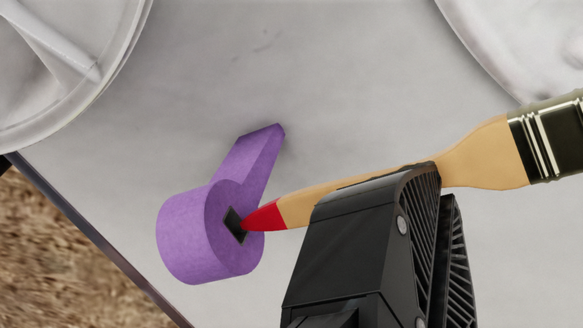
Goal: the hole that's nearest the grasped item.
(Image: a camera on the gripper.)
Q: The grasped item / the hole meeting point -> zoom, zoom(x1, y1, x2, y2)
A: zoom(190, 150, 330, 290)
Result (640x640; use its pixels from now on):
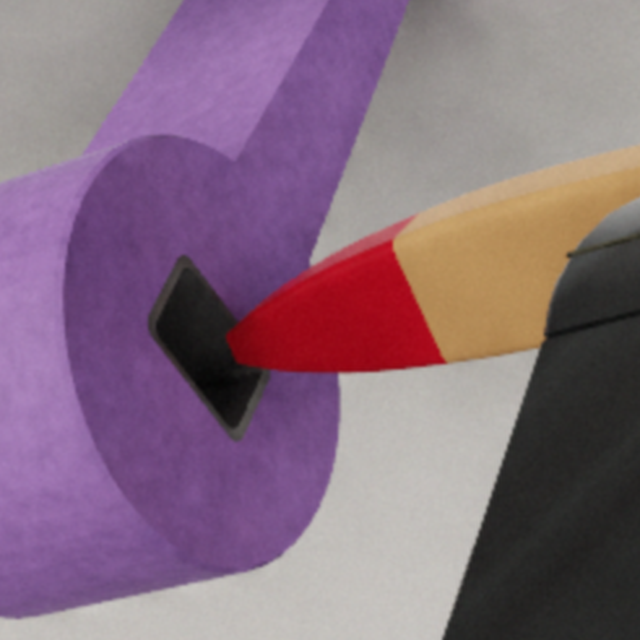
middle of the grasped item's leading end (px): (241, 340)
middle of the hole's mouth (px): (210, 348)
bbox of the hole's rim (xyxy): [152, 261, 265, 434]
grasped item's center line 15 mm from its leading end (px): (386, 301)
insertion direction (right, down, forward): [-0.83, 0.26, 0.49]
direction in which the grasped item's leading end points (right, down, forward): [-0.83, 0.27, 0.49]
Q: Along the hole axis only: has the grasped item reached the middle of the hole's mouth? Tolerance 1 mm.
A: yes
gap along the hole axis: 0 mm
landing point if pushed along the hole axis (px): (239, 341)
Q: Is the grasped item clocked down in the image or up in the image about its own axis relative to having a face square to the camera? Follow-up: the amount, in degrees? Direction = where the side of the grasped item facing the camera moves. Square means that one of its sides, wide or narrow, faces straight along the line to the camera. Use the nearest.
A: 18 degrees down
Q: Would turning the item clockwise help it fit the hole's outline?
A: No.
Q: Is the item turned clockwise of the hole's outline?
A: Yes.
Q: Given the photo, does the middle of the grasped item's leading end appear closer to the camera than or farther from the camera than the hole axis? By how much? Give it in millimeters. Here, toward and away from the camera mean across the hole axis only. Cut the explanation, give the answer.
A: 4 mm farther
